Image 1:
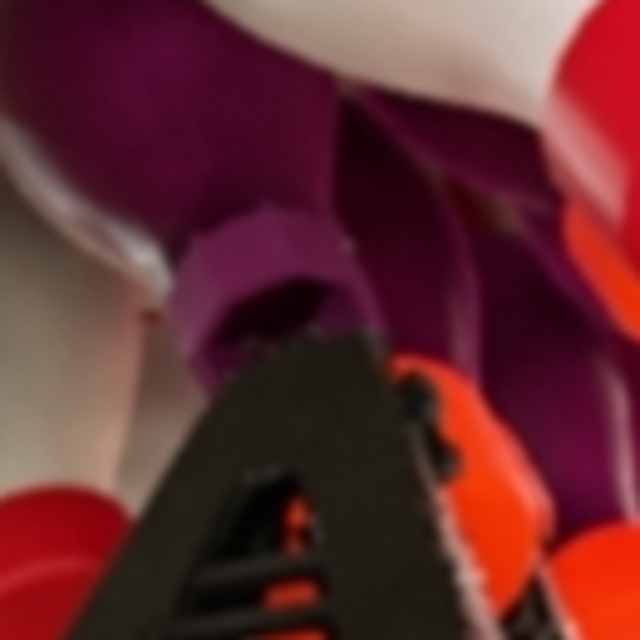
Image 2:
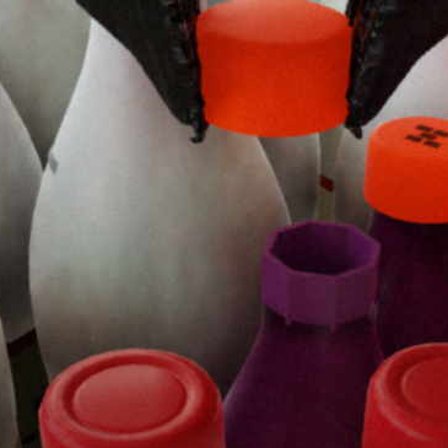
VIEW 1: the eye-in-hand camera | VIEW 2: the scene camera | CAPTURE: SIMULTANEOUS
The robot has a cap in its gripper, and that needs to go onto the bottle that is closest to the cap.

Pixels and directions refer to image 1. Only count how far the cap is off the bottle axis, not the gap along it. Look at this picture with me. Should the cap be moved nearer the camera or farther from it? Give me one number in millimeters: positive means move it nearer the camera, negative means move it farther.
-10.0 mm
